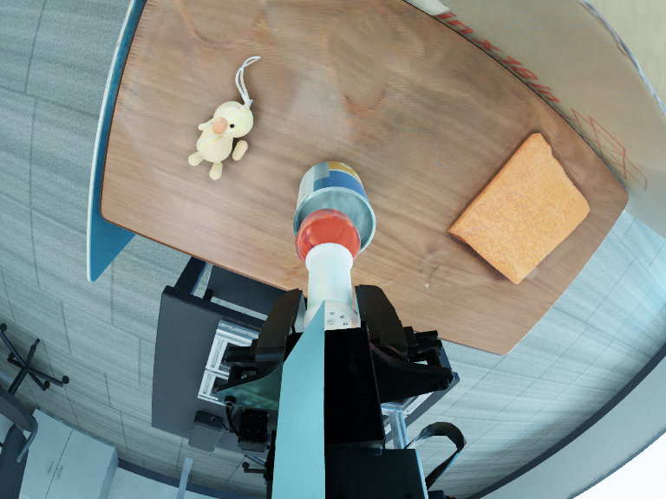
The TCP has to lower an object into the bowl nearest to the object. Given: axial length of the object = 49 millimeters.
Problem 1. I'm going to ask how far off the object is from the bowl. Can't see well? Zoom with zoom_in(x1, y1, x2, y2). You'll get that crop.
zoom_in(250, 160, 460, 370)
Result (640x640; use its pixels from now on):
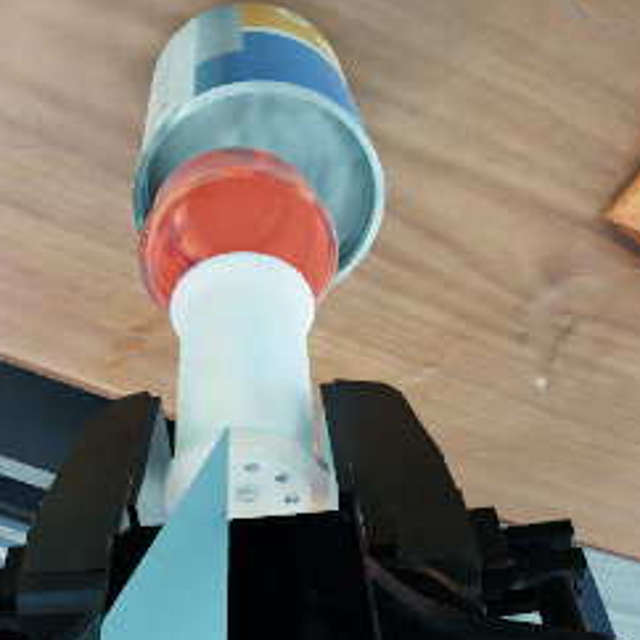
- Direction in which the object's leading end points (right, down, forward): [-0.02, -0.63, 0.78]
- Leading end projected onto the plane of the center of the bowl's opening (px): [238, 238]
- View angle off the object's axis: 41°

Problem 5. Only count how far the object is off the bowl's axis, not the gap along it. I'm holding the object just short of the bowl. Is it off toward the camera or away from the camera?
It's off toward the camera.
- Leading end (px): [242, 308]
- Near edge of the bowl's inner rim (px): [233, 177]
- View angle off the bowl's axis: 30°
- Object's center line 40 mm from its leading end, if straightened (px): [249, 433]
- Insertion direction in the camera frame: [-0.04, -0.51, 0.86]
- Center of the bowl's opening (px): [238, 260]
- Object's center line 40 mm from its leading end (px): [246, 457]

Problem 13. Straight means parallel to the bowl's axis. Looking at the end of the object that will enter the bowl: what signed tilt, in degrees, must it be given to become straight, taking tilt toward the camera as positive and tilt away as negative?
-8°

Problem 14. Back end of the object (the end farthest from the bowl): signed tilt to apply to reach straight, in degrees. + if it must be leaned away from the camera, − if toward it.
-8°

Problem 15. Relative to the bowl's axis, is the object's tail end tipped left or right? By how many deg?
Left, 1°

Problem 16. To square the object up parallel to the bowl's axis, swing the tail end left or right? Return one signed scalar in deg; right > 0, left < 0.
1
